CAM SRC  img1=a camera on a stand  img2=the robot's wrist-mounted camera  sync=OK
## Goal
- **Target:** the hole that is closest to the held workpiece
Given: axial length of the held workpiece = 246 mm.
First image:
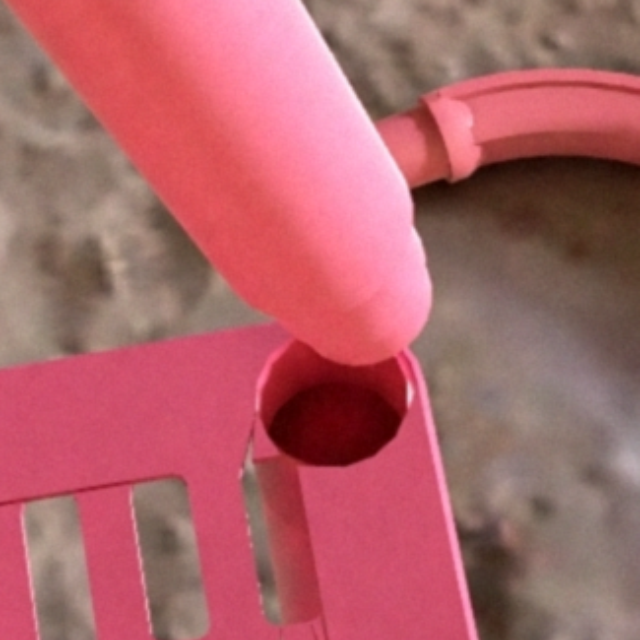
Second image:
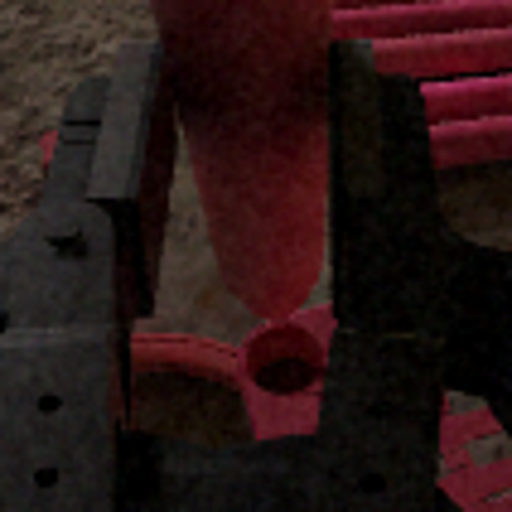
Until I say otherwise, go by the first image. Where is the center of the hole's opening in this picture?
[332, 396]

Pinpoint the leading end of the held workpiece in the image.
[363, 300]

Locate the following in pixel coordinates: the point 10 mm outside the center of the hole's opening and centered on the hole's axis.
[329, 370]

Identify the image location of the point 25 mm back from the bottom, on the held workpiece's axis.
[311, 225]

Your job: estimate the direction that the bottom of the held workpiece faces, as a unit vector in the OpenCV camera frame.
[0.36, 0.36, 0.86]

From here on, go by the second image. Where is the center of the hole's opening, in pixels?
[283, 359]

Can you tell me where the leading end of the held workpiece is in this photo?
[273, 284]

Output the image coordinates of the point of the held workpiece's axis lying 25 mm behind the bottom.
[270, 256]

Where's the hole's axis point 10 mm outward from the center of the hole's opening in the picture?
[281, 344]

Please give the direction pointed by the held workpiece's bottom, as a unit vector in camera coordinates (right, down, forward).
[0.03, 0.39, 0.92]

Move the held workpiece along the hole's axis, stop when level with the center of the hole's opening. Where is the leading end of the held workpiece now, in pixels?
[281, 342]

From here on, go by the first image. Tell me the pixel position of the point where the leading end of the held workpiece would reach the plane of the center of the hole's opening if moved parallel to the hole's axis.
[368, 395]

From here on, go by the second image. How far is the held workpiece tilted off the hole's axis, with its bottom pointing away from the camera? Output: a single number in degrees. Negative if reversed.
13

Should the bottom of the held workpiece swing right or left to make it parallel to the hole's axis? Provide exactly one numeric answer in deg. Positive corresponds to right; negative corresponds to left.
1

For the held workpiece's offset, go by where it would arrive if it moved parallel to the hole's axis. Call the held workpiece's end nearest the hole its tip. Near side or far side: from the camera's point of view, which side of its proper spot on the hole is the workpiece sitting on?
Far side

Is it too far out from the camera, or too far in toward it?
Too far out from the camera, 5.1 mm.

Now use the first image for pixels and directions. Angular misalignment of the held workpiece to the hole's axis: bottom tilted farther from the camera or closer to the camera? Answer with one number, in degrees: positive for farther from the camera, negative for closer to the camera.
0
